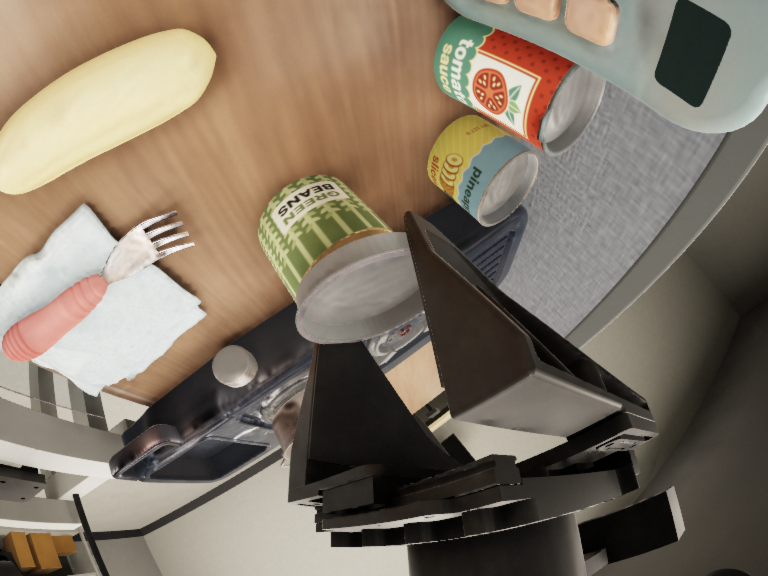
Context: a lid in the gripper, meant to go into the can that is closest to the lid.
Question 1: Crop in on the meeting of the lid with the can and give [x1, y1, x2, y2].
[80, 40, 490, 450]
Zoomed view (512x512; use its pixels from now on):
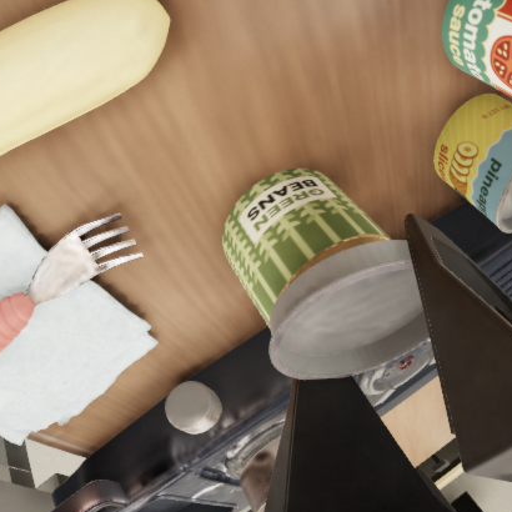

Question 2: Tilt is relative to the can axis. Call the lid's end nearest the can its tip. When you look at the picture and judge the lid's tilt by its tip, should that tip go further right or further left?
The tip should go further left.

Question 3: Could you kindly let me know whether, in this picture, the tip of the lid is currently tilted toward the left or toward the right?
The tip is tilted toward the right.

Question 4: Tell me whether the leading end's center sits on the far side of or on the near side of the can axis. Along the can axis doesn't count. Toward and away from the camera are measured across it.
near side
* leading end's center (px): (359, 302)
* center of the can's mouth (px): (339, 295)
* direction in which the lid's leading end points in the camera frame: [-0.36, -0.81, 0.46]
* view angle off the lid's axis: 60.5 degrees
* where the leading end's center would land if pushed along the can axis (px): (318, 252)
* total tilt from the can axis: 14.0 degrees
